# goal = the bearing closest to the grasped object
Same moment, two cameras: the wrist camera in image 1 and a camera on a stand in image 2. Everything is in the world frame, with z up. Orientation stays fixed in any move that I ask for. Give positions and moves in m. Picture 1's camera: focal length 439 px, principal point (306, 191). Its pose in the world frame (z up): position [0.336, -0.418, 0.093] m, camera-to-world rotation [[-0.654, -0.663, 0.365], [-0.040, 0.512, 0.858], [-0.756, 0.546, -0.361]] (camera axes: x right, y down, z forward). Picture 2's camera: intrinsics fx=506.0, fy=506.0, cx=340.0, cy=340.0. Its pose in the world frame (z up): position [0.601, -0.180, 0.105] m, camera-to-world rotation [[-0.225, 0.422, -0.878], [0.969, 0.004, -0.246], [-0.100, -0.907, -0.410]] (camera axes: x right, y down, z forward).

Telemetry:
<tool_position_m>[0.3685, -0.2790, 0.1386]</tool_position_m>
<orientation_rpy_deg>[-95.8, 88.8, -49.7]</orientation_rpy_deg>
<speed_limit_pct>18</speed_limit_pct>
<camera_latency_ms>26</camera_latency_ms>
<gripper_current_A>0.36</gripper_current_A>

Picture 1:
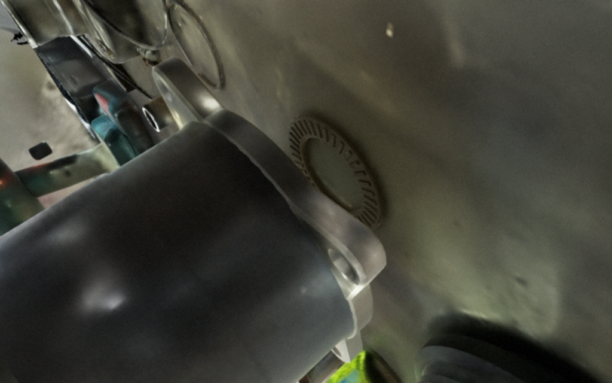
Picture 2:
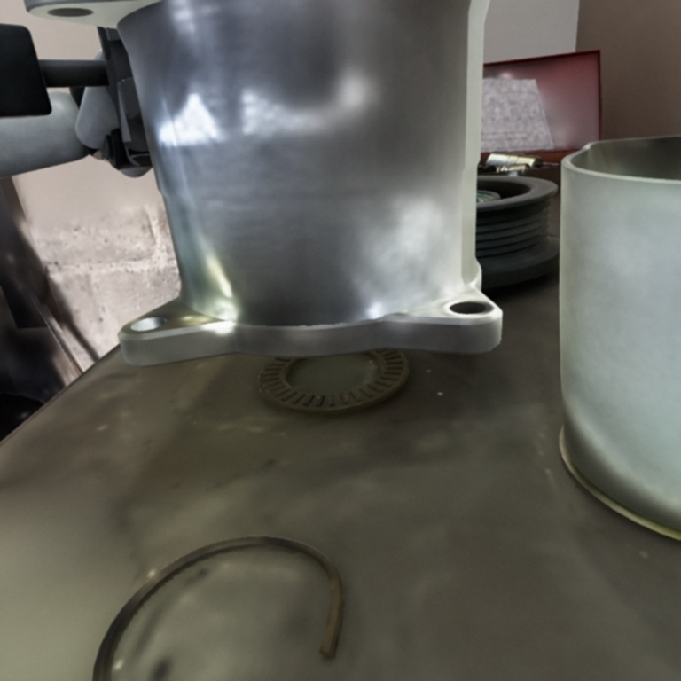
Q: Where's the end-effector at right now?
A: [0.3685, -0.2790, 0.1386]
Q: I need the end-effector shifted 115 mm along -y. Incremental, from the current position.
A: [0.0000, -0.1150, 0.0000]
